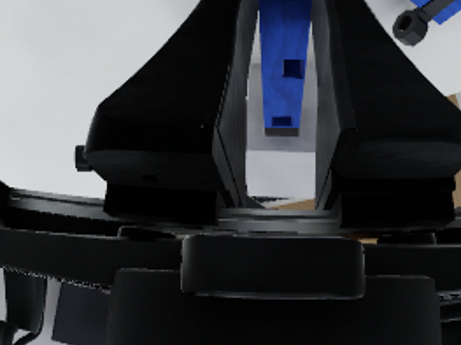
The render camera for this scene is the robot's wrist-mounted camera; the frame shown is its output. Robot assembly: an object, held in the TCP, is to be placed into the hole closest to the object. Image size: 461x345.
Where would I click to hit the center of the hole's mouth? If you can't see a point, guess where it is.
[281, 124]
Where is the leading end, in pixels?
[281, 116]
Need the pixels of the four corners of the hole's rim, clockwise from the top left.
[264, 113], [299, 114], [299, 136], [262, 135]
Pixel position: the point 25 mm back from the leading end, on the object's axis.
[282, 85]
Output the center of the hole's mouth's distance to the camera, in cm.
19.3 cm
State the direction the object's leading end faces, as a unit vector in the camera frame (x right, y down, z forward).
[-0.04, 0.53, 0.85]
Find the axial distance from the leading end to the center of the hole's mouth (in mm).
7.4
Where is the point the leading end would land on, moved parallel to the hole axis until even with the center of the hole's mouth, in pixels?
[281, 125]
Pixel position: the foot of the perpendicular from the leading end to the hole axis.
[281, 115]
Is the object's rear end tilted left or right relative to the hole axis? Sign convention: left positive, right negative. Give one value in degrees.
0
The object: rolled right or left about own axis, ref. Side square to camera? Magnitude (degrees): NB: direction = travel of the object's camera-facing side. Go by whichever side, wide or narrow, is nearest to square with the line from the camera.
2° right
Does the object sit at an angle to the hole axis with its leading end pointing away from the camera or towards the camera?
Away
